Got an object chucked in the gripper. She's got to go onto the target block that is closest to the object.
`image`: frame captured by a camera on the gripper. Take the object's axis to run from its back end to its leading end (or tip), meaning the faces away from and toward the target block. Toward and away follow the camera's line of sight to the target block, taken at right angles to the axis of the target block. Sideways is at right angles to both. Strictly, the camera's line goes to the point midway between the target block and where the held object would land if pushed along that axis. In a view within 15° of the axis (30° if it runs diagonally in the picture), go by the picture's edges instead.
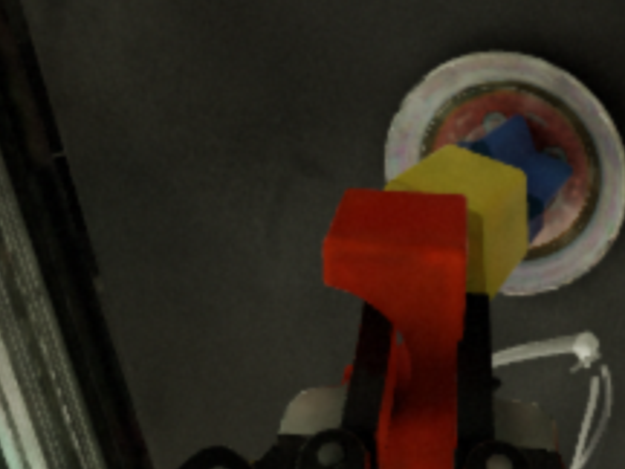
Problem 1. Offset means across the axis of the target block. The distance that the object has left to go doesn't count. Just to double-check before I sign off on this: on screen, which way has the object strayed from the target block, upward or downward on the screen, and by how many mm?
Downward, 5.3 mm

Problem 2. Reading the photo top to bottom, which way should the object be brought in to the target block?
Toward the top

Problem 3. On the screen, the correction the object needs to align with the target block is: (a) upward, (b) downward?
(a) upward

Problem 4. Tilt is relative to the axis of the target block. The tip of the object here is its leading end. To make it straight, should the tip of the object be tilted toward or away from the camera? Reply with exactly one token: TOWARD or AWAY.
TOWARD

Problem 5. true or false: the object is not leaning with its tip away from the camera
false

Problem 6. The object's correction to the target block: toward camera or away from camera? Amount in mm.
Toward camera, 7.0 mm.

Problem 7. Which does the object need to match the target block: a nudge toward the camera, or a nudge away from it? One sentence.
It needs a nudge toward the camera.

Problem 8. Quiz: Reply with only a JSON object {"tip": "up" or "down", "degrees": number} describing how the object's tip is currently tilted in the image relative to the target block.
{"tip": "up", "degrees": 17}
